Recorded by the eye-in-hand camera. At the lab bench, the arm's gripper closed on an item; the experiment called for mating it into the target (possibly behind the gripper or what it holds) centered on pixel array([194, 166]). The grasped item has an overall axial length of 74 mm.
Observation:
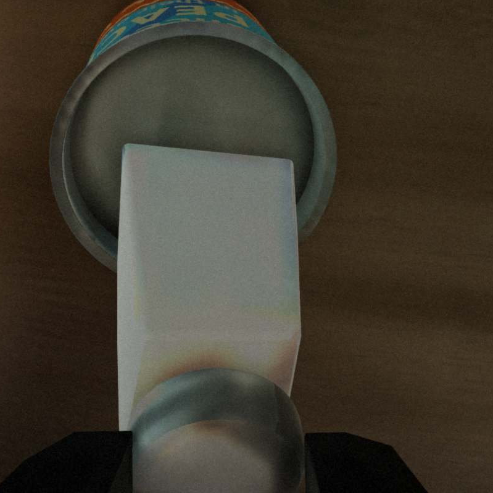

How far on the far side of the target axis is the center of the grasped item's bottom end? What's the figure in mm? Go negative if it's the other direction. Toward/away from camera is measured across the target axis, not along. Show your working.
Leading end at (199, 213), target at (194, 166)
Gap along the axis ≈ 6.7 mm
Pushed straight in, it lands at (198, 202)
Its miss has a component of 35.9 px away from the camera
Scale that way ≈ 3.96 px/mm
Offset = 35.9 / 3.96 = 9.1 mm
Final answer: 9.1

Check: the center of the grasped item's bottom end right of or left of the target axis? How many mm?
right, 0.1 mm

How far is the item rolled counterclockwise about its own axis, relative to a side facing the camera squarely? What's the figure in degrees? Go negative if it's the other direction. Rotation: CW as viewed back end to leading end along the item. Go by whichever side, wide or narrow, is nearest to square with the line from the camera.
-11

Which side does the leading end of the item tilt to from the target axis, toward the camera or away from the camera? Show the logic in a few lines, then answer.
If it were straight, the item would be seen about 24° from end-on
It's seen about 32° from end-on
Its back end leans 32 - 24 = 8° away from the camera, so its leading end points toward the camera
Final answer: toward

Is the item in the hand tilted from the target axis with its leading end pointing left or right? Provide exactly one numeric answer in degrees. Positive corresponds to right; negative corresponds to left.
1

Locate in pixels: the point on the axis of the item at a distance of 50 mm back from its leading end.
(211, 368)
